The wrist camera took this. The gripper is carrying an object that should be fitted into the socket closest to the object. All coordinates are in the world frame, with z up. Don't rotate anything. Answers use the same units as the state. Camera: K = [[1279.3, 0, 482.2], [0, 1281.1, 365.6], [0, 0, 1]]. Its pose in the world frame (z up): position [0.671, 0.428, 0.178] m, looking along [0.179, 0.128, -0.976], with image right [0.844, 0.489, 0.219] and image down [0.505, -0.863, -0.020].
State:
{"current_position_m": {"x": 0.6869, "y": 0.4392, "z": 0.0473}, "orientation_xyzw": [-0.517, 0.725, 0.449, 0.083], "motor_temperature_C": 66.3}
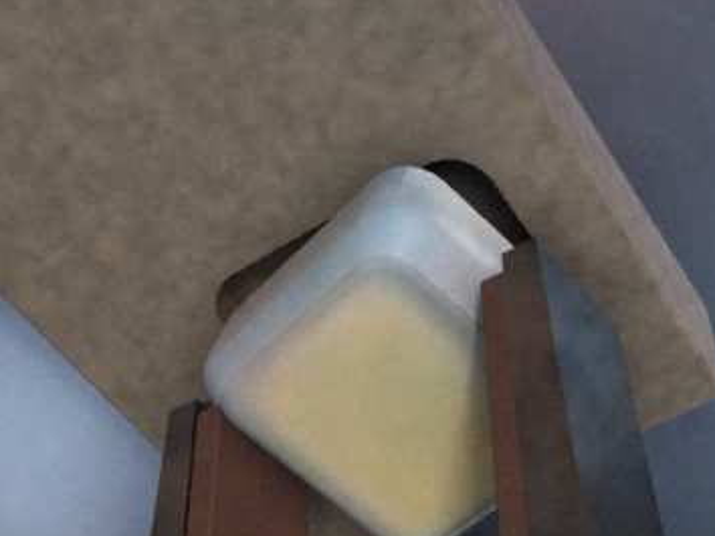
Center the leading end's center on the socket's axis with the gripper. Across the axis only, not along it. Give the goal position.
{"x": 0.6873, "y": 0.4378, "z": 0.0461}
